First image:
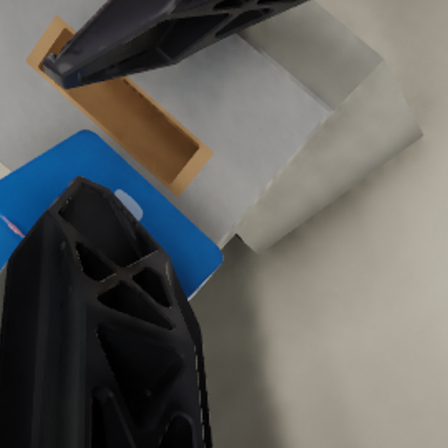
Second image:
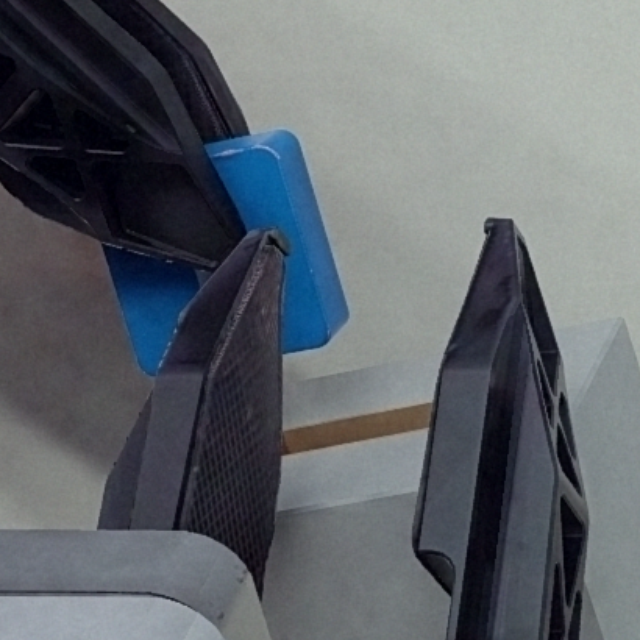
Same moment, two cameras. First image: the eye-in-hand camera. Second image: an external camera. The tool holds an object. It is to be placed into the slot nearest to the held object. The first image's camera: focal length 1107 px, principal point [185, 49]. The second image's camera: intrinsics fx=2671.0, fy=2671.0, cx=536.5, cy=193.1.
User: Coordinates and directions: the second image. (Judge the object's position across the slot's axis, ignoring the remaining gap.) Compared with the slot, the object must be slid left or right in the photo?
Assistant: Right
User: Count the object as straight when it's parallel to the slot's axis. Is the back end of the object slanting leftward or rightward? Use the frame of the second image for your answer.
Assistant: It slants rightward.
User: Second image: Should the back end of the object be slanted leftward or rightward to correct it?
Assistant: It should be slanted leftward.
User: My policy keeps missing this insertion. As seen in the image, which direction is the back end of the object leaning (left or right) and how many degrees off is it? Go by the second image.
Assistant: Right, 3.0 degrees
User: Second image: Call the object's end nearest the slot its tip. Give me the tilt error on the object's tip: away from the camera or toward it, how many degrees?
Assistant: Toward the camera, 3.2°
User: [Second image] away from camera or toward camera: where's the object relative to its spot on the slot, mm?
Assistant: away from camera, 10.4 mm
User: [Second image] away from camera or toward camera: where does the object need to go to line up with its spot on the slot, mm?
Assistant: toward camera, 10.4 mm
